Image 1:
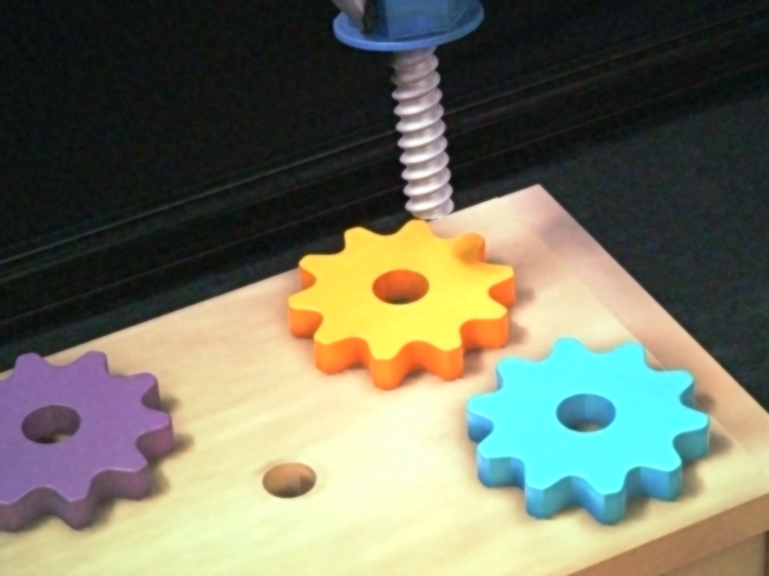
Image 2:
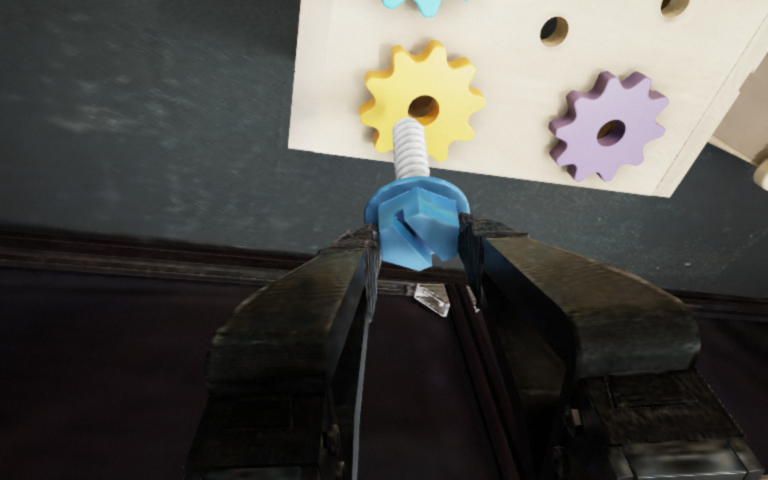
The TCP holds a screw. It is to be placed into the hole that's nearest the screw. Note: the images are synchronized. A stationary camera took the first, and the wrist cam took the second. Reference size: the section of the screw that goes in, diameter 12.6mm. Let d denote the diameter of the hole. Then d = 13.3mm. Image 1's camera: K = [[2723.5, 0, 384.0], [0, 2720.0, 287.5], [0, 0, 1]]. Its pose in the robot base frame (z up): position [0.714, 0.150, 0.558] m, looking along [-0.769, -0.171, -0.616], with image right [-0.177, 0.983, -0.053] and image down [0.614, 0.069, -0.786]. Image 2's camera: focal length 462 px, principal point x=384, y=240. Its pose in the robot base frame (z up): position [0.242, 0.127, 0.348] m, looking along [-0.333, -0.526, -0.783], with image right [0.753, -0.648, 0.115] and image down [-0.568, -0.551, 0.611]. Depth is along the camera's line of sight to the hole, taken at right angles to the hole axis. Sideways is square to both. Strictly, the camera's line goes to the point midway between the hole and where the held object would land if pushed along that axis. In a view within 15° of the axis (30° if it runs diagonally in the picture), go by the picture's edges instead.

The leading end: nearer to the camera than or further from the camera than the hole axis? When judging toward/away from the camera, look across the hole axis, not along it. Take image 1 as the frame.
further
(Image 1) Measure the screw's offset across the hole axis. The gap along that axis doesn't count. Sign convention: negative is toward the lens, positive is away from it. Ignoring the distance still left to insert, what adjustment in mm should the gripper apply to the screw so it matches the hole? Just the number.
-5.9
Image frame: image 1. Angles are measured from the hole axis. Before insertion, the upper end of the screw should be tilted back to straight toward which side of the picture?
Right
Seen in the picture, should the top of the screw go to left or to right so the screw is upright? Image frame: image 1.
right
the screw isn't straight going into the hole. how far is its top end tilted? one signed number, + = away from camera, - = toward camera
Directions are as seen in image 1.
+12°
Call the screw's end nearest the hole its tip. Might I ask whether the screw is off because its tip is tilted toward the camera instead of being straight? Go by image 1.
Yes
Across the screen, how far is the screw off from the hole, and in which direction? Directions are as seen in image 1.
8.3 mm to the right
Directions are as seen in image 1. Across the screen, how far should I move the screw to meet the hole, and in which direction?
8.3 mm to the left
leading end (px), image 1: x=431, y=210
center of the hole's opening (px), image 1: x=400, y=286
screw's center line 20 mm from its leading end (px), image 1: x=422, y=131
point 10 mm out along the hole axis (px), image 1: x=398, y=252
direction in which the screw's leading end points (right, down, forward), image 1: [0.11, 0.89, 0.43]
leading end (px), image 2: x=406, y=128
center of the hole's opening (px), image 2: x=423, y=111
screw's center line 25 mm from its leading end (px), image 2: x=410, y=171
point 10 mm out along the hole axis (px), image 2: x=428, y=120
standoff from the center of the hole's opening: 17.4 mm
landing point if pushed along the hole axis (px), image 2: x=399, y=111
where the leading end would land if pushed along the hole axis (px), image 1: x=434, y=269
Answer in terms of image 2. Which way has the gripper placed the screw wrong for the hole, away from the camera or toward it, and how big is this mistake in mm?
Toward the camera, 4.4 mm.
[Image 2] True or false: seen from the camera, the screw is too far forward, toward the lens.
True
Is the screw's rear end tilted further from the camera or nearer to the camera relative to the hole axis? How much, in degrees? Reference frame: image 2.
9 deg further
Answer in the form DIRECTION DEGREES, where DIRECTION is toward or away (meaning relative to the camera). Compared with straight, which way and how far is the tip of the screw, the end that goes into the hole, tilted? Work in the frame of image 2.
toward 9
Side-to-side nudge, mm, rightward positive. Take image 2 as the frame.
9.2 mm
